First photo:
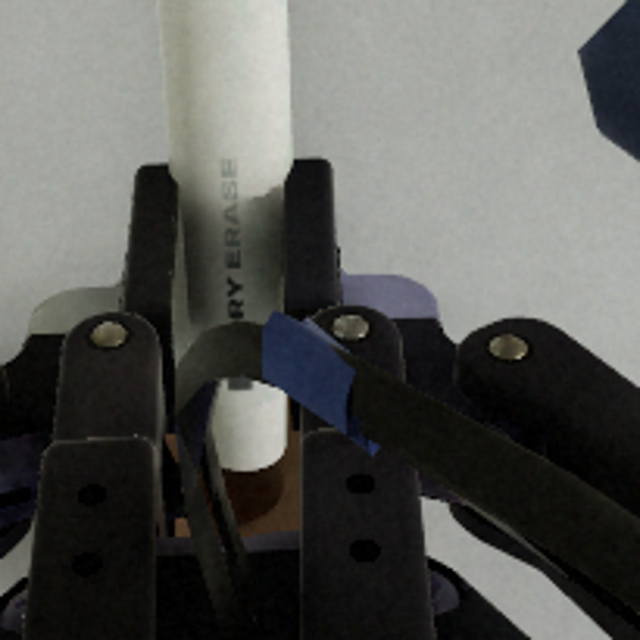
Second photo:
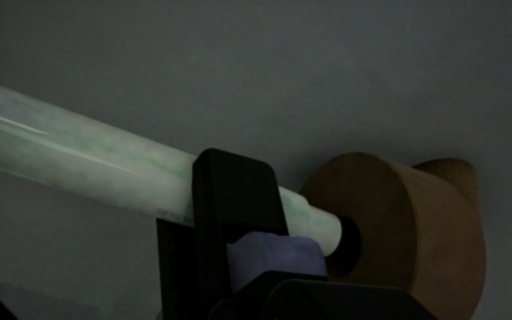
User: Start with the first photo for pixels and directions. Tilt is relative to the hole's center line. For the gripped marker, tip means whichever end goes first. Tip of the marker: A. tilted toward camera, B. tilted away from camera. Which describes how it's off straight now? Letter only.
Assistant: A
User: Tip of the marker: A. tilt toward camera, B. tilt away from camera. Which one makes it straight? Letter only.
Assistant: B
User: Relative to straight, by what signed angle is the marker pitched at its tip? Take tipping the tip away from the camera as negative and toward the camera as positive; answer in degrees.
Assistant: +6.1°
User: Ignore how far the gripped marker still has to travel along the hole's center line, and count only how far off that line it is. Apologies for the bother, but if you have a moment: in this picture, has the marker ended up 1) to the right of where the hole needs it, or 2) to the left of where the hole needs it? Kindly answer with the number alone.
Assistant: 1
